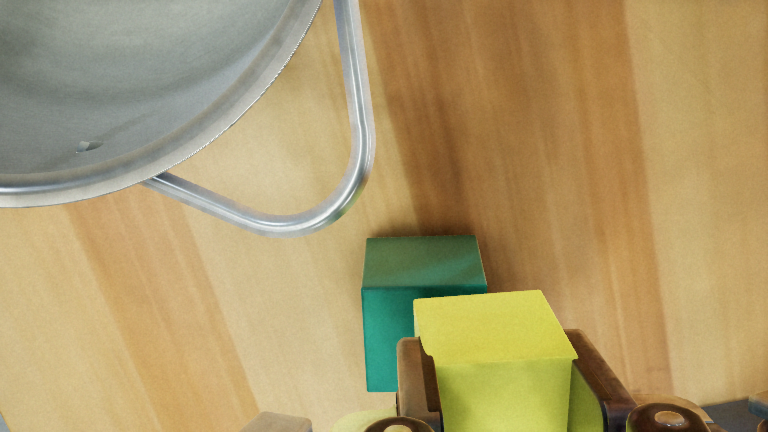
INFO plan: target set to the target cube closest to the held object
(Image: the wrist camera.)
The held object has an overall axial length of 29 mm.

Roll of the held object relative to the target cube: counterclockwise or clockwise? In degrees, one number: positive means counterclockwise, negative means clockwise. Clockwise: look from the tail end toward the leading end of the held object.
1
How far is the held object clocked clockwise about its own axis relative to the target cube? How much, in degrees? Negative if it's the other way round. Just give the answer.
-1
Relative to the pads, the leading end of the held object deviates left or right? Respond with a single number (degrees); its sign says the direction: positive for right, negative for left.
1
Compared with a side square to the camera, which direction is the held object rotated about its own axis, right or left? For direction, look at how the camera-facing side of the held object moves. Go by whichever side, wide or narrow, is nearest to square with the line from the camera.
right
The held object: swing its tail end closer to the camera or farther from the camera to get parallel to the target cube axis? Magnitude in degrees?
1 degree farther
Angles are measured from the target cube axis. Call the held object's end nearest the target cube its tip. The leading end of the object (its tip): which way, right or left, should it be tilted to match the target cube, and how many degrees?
Right, 5°
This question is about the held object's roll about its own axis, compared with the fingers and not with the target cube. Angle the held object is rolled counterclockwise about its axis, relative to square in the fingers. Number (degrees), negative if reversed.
1
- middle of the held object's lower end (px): [477, 349]
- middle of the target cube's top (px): [425, 341]
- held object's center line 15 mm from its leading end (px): [490, 385]
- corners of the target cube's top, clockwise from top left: [359, 287], [488, 284], [486, 391], [366, 394]
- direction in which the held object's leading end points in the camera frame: [-0.06, -0.35, 0.93]
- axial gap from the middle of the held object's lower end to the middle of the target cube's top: 0.5 cm
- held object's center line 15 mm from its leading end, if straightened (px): [484, 387]
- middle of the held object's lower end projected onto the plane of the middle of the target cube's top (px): [475, 337]
